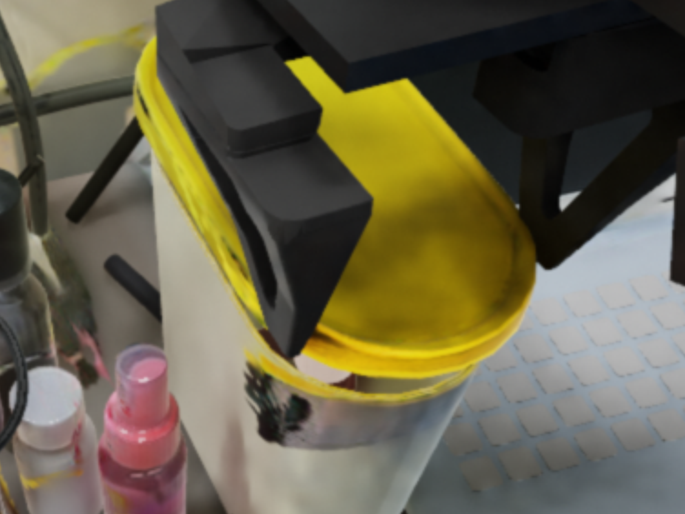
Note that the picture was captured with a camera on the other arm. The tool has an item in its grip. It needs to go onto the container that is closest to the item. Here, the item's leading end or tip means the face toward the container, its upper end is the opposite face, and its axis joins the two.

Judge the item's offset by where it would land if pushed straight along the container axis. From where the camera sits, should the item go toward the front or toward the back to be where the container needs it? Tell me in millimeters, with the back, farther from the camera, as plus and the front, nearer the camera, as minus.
+8.4 mm
